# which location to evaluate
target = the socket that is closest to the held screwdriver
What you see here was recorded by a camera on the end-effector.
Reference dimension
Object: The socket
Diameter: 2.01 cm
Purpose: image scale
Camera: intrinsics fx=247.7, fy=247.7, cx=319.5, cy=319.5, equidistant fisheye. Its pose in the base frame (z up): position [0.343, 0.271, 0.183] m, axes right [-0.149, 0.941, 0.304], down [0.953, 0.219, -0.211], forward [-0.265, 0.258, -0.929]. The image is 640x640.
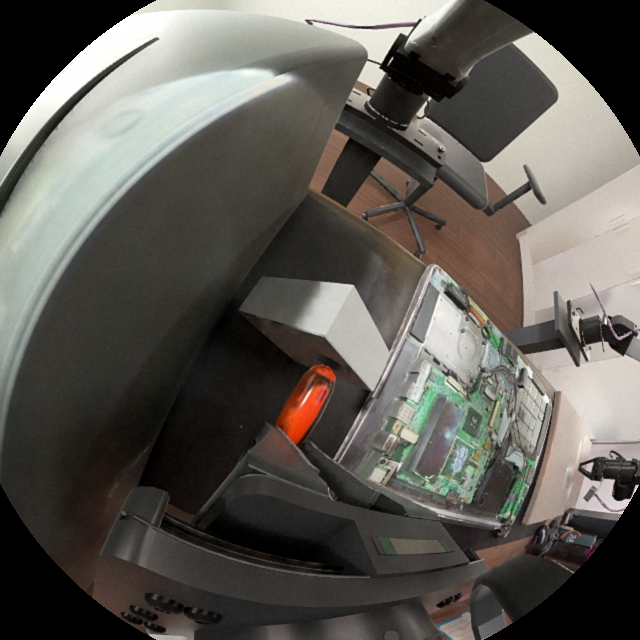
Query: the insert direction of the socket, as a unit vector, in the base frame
[-0.93, 0.36, 0.00]
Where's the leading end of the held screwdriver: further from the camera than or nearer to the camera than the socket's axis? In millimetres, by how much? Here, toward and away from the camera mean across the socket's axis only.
Can't tell exactly from this view: probably between 5.0 mm nearer and 5.0 mm further. A closer look or another angle would help.
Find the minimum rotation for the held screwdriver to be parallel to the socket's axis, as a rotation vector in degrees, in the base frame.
[0, 0, 0]
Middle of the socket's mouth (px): (329, 363)
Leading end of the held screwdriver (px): (327, 367)
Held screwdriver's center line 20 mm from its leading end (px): (308, 400)
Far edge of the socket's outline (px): (327, 366)
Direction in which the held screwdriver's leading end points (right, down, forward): [0.48, -0.81, 0.33]
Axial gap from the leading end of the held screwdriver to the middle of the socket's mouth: 2.3 mm
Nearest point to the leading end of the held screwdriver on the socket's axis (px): (327, 366)
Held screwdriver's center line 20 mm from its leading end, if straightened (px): (308, 400)
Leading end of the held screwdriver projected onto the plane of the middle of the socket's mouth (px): (329, 363)
